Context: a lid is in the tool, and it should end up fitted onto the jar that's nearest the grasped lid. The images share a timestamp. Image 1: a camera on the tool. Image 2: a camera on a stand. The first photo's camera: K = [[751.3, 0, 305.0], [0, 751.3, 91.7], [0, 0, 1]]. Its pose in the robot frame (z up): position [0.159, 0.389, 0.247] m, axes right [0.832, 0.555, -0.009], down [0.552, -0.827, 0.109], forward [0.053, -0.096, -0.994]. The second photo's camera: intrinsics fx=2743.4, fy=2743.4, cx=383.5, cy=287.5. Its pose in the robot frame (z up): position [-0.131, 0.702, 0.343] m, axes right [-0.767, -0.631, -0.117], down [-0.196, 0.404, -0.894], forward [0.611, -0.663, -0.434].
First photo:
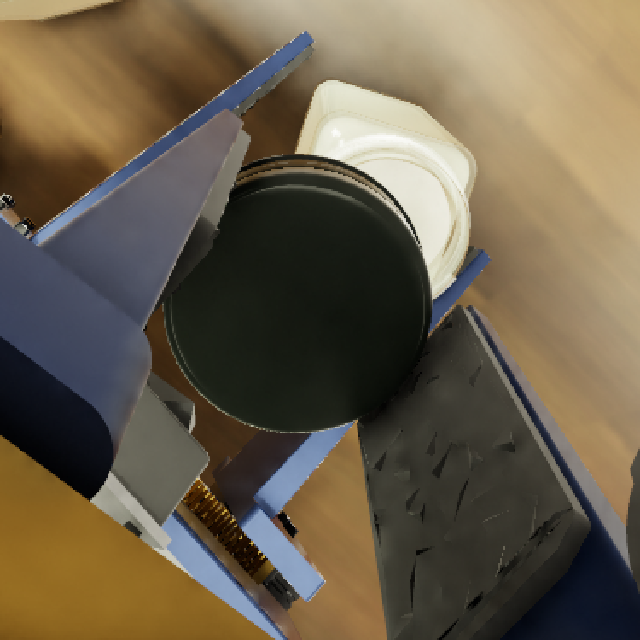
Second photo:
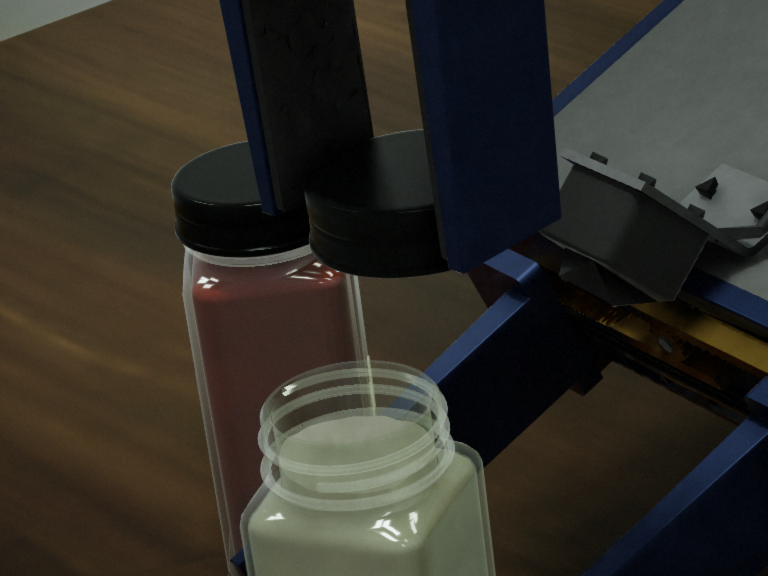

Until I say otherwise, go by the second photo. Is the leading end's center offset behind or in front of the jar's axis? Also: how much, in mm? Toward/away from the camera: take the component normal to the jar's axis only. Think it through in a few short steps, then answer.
The second photo: leading end at (418, 230), jar at (349, 401)
The first photo: leading end at (297, 277), jar at (386, 232)
Let g be the gap along the axis, d the offset away from the second photo's camera, and s the offset to the right in the second photo
s ≈ 17.4 mm
In the second photo it looks 30.0 mm out along the axis: 0.88 g + 0.47 d - 0.01 s = 30.0
In the first photo it looks 2.5 mm out along the axis: 0.3 g + 0.94 d - 0.16 s = 2.5
Solving: g = 37.7 mm, d = -6.4 mm
Final answer: 6.4 mm in front
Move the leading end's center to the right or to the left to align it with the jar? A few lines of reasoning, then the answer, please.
Leading end at (418, 230), jar at (349, 401)
Gap along the axis ≈ 37.6 mm
Pushed straight on, it lands at (440, 405)
Its miss has a component of 89.3 px to the right
Scale that way ≈ 5.13 px/mm
Offset = 89.3 / 5.13 = 17.4 mm
Final answer: left
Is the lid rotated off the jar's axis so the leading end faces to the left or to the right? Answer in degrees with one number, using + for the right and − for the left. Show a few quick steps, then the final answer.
Leading end at (418, 230)
10 mm back along its center line: (411, 182)
If it were straight, that would be at (412, 182)
The difference has a component of 1.2 px to the left
At about 5.37 px/mm, that's 1.2 / 5.37 = 0.2 mm
Its back end leans asin(0.2 / 10) = 1° that way, so its leading end points to the right
Final answer: +1
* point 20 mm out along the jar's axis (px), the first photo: (397, 264)
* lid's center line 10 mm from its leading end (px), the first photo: (297, 301)
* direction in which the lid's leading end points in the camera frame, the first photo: [-0.01, -0.11, 0.99]
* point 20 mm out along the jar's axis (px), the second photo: (337, 310)
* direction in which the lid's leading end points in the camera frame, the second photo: [0.14, 0.89, 0.43]
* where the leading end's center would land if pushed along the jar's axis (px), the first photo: (301, 215)
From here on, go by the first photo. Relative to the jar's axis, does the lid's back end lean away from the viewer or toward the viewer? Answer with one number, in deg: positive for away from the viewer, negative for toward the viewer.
0
